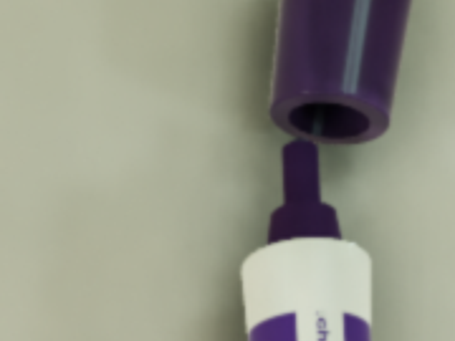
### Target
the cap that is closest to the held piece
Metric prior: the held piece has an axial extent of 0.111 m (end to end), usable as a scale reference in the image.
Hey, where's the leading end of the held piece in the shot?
[299, 136]
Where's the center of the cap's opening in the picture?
[328, 120]
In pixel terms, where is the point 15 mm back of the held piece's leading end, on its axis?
[304, 236]
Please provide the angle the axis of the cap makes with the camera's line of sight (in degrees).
65.7
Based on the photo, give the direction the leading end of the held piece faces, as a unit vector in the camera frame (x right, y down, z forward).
[-0.01, -0.97, 0.25]
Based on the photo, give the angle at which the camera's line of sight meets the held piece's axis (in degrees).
60.5
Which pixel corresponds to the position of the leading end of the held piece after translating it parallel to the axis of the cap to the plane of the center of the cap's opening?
[301, 118]
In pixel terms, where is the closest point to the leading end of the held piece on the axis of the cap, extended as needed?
[326, 138]
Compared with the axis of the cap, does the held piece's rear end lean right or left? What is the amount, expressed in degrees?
9.8° right
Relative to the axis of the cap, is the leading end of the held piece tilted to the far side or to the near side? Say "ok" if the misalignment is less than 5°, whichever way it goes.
Far side
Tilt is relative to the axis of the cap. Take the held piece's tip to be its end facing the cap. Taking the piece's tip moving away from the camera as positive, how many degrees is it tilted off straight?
6.2°
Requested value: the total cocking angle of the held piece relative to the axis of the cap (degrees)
11.6
